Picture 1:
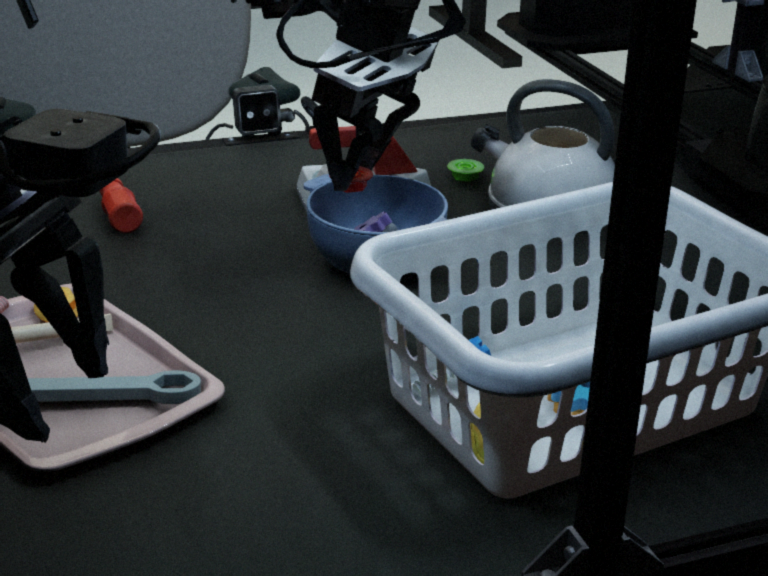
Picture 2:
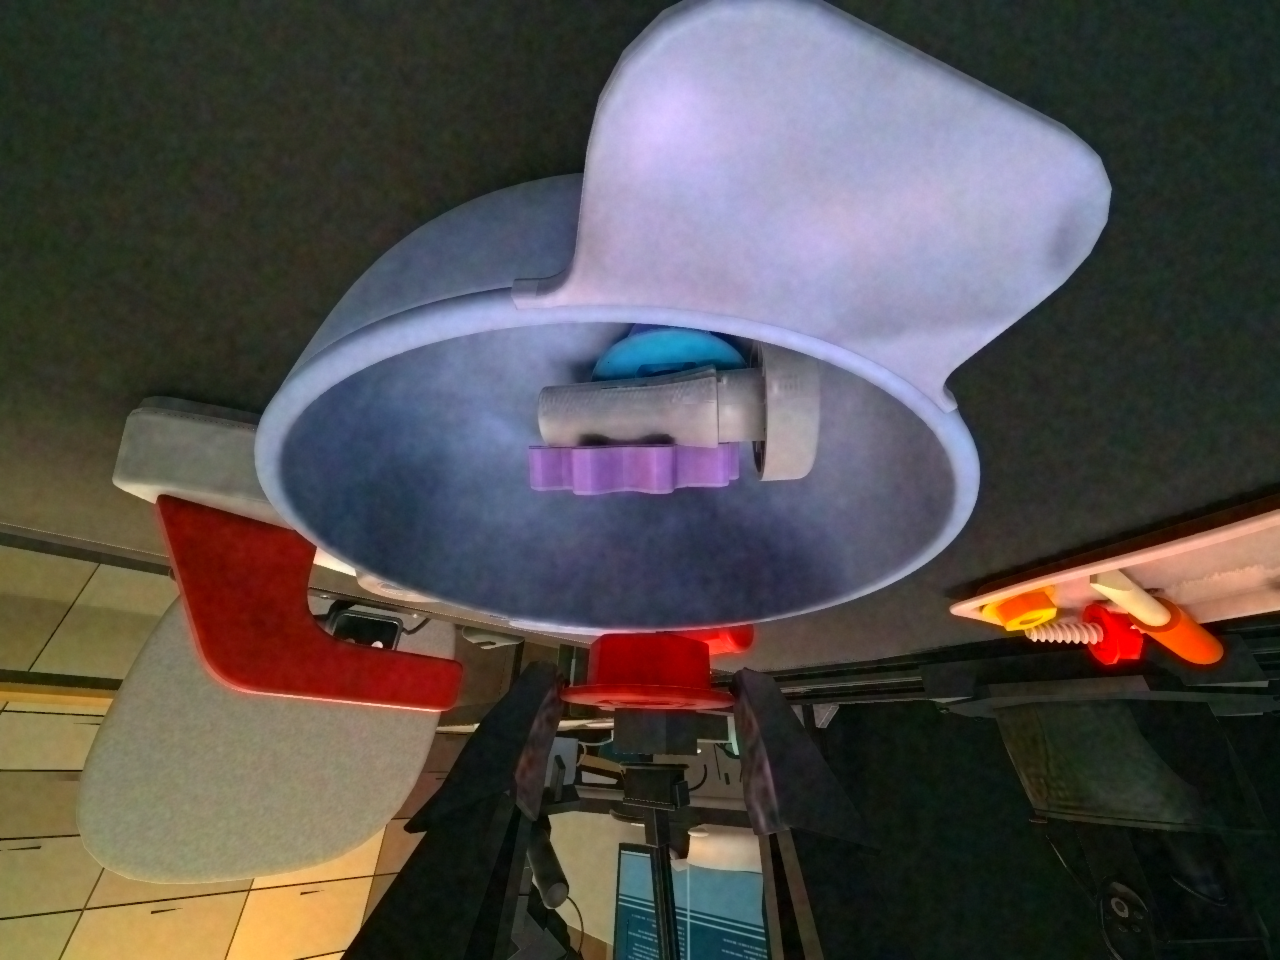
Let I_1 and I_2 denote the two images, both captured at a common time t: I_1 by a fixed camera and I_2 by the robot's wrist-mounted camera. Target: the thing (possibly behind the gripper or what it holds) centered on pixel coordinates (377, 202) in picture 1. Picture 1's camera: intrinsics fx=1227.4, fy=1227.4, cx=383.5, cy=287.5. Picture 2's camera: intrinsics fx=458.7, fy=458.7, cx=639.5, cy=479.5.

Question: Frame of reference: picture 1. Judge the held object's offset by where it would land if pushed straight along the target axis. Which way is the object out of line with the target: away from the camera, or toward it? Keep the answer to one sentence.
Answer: It is out of line away from the camera.
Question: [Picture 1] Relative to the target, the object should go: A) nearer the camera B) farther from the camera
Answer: A
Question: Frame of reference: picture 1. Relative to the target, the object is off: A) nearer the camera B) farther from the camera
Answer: B
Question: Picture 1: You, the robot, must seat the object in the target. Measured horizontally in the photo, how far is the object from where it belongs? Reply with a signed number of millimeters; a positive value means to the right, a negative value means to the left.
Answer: -22.4 mm
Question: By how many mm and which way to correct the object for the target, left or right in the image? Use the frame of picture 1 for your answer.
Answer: 22.4 mm right
